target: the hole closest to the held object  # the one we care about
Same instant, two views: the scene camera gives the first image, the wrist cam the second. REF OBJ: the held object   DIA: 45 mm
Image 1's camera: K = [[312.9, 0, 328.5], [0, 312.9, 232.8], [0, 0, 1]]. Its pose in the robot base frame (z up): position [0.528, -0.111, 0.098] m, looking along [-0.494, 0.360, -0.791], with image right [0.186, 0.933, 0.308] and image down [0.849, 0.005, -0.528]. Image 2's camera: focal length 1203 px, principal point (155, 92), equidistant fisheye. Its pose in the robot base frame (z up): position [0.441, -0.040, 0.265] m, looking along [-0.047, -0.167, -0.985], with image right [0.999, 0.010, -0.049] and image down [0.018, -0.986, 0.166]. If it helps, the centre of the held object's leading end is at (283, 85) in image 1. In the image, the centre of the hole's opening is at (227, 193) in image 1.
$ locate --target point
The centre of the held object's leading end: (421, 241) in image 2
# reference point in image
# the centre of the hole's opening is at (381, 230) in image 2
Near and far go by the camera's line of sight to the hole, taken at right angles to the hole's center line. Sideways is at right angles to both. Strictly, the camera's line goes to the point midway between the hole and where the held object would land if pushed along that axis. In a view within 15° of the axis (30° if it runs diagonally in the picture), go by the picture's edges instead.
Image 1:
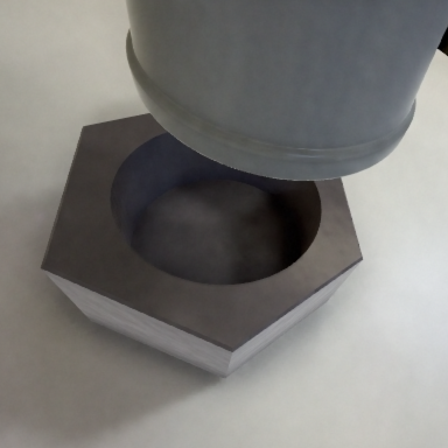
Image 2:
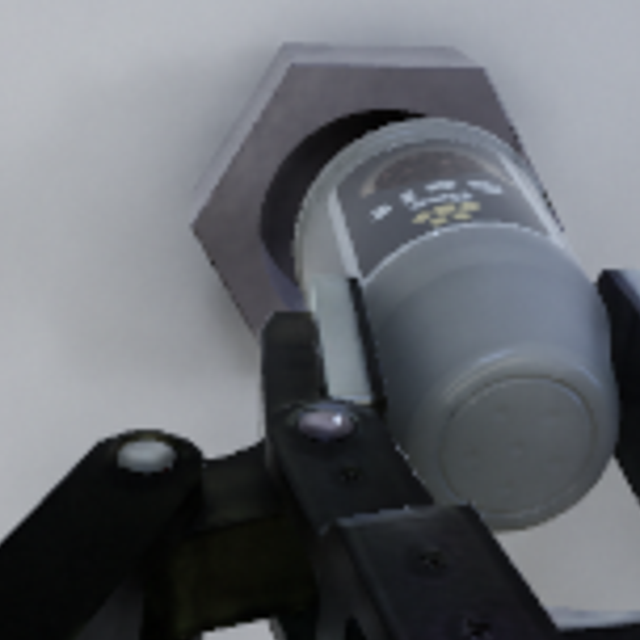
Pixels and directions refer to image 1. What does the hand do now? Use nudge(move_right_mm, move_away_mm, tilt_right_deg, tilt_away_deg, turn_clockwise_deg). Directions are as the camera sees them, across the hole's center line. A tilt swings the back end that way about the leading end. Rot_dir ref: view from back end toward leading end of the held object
nudge(-7.8, 1.0, 4, 1, 0)
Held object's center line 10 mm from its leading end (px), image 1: (291, 23)
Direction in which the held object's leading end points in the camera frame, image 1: [-0.24, 0.52, 0.82]
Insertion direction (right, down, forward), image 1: [-0.31, 0.53, 0.79]
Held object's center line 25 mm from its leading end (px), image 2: (448, 298)
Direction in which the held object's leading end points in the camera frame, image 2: [0.04, -0.23, 0.97]
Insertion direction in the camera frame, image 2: [0.05, -0.17, 0.98]
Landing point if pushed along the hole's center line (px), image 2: (394, 194)
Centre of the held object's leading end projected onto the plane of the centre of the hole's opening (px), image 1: (258, 201)
